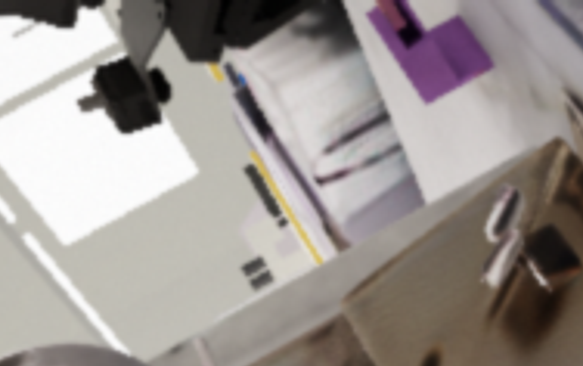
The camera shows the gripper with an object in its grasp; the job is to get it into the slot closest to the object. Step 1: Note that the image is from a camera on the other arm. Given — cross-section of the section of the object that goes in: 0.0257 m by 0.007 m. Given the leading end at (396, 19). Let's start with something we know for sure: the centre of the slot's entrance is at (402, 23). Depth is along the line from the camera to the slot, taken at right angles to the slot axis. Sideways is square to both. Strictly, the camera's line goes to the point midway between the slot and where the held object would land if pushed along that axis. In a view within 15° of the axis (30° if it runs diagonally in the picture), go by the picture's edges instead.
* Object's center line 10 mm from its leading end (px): (388, 7)
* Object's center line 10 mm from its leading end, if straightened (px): (388, 7)
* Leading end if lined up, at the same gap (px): (399, 18)
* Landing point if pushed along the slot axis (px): (399, 24)
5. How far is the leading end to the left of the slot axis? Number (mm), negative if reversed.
1.7
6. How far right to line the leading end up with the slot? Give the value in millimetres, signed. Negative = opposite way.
1.7
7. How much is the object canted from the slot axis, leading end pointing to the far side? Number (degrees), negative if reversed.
0
